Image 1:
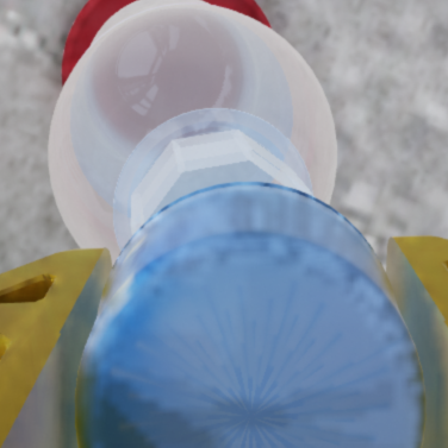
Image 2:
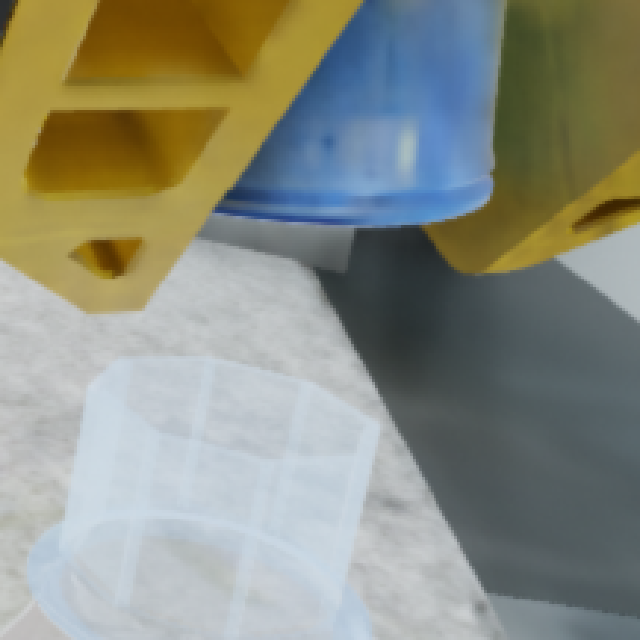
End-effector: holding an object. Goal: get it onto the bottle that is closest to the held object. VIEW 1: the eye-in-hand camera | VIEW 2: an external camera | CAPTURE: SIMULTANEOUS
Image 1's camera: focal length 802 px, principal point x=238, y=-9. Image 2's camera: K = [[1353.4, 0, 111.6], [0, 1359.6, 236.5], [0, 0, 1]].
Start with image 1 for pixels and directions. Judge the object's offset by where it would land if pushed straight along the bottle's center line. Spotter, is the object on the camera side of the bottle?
No

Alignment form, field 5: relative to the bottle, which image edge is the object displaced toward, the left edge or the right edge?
Left edge

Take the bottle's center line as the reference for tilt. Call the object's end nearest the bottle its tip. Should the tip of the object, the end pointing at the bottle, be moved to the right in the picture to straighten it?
No

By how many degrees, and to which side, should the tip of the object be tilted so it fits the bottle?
6° to the left

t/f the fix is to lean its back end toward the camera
false
